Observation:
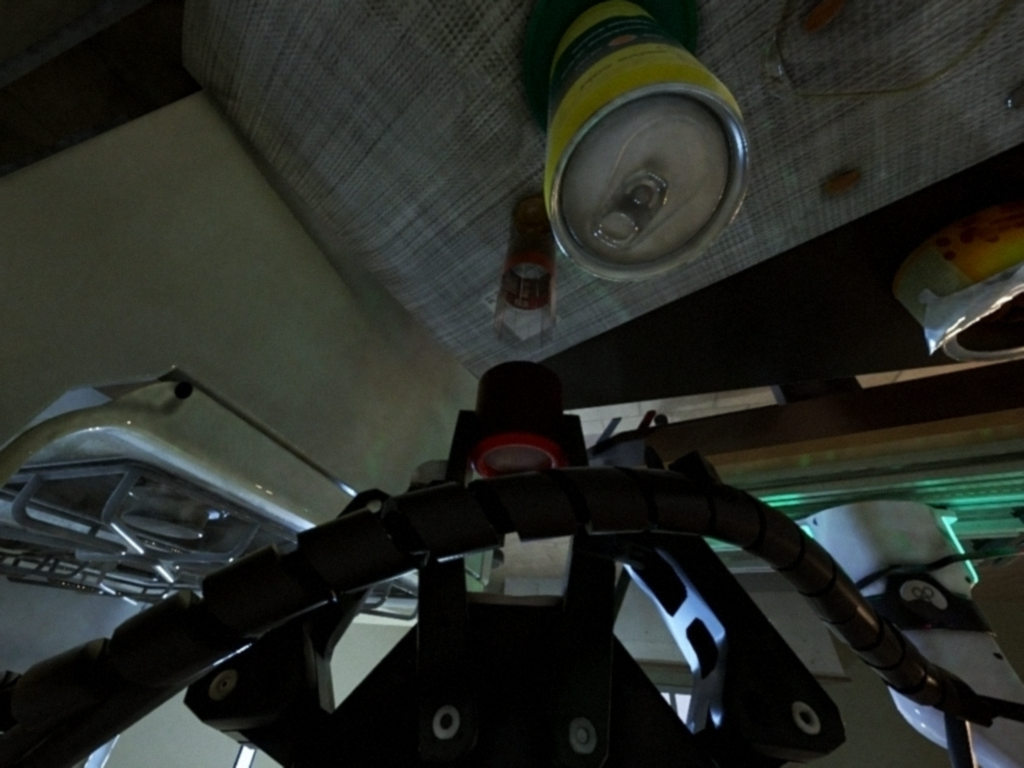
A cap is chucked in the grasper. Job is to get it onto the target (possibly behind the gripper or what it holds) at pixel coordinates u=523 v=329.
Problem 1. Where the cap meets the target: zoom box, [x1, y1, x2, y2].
[440, 270, 710, 540]
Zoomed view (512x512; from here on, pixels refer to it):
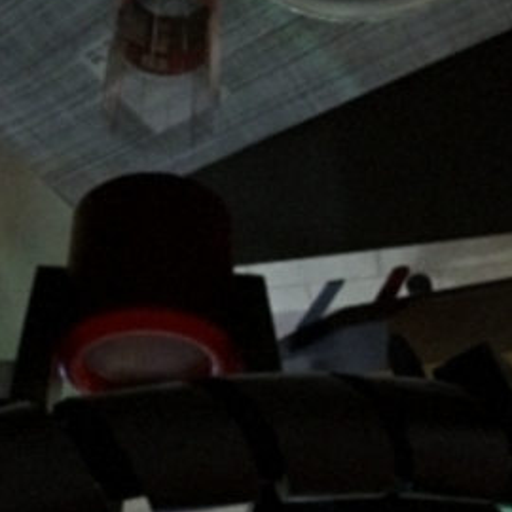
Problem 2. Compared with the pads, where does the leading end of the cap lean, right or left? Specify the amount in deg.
Left, 1°
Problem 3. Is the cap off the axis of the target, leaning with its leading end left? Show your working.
Leading end at [151, 228]
30 mm back along its center line: [150, 335]
If it were straight, that would be at [142, 339]
The difference has a component of 7.6 px right
At about 4.72 px/mm, that's 7.6 / 4.72 = 1.6 mm
Its rear end leans asin(1.6 / 30) = 3° that way, so its leading end points left
Answer: Yes
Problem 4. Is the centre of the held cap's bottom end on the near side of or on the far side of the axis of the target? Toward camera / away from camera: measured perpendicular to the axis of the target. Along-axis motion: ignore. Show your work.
Leading end at [151, 228], target at [158, 112]
Gap along the axis ≈ 38.3 mm
Pushed straight on, it lands at [160, 119]
Its miss has a component of 6.2 px to the far side
Scale that way ≈ 2.72 px/mm
Offset = 6.2 / 2.72 = 2.3 mm
Answer: Far side
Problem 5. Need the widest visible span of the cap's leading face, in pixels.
160 px
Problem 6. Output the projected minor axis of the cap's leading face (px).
107 px
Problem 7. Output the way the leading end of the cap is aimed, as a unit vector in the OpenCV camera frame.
[0.02, -0.74, 0.67]
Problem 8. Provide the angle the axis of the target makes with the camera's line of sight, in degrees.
42°
